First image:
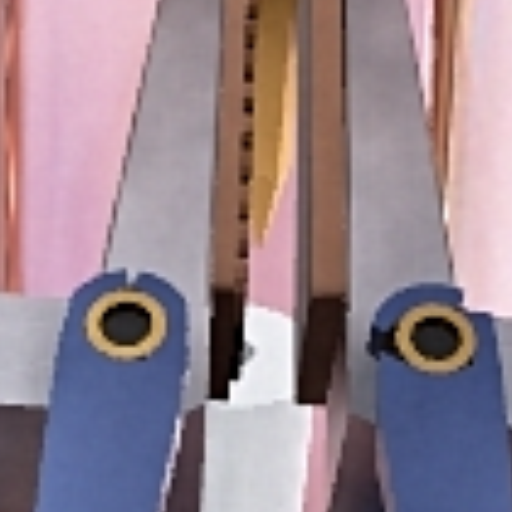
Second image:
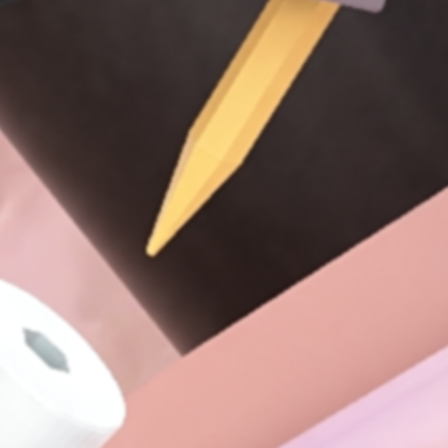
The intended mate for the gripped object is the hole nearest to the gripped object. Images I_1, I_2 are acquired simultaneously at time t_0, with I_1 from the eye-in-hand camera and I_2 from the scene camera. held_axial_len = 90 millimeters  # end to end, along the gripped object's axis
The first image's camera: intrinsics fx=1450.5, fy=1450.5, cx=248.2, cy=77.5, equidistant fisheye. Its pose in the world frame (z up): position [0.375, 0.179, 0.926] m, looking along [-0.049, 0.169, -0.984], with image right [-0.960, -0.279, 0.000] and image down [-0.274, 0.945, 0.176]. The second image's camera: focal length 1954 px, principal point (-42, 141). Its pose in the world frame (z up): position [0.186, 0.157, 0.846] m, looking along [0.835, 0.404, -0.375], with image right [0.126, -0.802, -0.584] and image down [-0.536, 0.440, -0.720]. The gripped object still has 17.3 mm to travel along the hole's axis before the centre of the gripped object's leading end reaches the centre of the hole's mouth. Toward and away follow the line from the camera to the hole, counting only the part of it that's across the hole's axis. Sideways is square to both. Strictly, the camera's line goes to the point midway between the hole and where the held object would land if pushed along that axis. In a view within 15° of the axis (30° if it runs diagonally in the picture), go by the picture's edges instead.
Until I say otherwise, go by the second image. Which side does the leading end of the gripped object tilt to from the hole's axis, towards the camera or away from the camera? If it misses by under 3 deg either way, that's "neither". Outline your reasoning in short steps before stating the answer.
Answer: If it were straight, the gripped object would be seen about 74° from end-on
It's seen about 70° from end-on
Its back end leans 74 - 70 = 4° towards the camera, so its leading end points away from the camera
Answer: away
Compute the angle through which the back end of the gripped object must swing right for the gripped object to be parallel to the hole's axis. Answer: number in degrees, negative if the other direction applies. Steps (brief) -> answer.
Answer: Leading end at (149, 252)
30 mm back along its center line: (293, 20)
If it were straight, that would be at (339, 50)
The difference has a component of 53.7 px left
At about 9.72 px/mm, that's 53.7 / 9.72 = 5.5 mm
Its back end leans asin(5.5 / 30) = 11° that way, so its leading end points right
Answer: +11
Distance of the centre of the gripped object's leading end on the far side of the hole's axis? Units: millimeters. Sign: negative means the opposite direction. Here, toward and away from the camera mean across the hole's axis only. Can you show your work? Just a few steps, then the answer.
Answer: The second image: leading end at (149, 252), hole at (46, 350)
The first image: leading end at (258, 245), hole at (231, 350)
Let g be the gap along the axis, d the offset away from the second image's camera, and s the offset to the right in the second image
s ≈ 1.0 mm
In the second image it looks 15.4 mm out along the axis: 0.94 g + 0.35 d = 15.4
In the first image it looks 2.8 mm across the axis (right is positive): -0.91 d + 0.42 s = 2.8
Solving: g = 17.4 mm, d = -2.6 mm
Answer: -2.6
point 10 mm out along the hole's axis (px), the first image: (234, 289)
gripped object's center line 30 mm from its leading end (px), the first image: (271, 58)
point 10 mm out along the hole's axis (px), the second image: (103, 288)
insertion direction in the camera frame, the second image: [-0.63, 0.72, 0.30]
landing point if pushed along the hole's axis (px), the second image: (47, 362)
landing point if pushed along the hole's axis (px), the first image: (251, 352)
